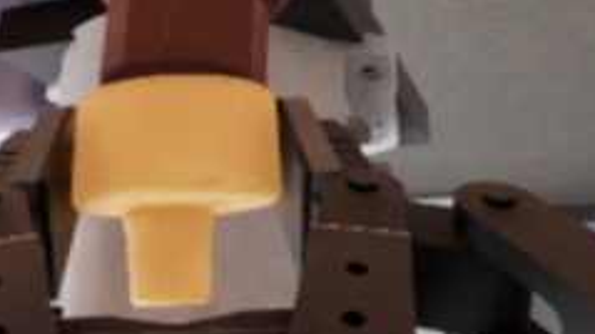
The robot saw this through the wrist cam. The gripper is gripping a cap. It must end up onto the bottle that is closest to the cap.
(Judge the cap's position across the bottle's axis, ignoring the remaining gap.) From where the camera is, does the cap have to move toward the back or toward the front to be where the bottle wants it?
back

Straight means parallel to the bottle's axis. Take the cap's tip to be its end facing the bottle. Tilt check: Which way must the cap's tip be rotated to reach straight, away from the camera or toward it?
The tip must be rotated 5° away from the camera.

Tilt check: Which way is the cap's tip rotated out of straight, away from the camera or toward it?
The tip is rotated 5° toward the camera.

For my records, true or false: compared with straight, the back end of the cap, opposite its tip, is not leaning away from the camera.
False

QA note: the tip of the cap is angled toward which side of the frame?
Left

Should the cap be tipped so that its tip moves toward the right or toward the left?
Its tip should move toward the right.

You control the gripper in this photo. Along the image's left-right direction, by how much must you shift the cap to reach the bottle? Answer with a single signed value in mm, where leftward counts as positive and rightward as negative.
-0.9 mm

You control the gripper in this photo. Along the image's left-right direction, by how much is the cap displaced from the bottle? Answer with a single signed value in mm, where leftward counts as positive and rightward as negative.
+0.9 mm

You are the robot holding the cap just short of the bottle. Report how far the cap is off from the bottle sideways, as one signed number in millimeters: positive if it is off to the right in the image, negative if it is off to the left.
-0.9 mm
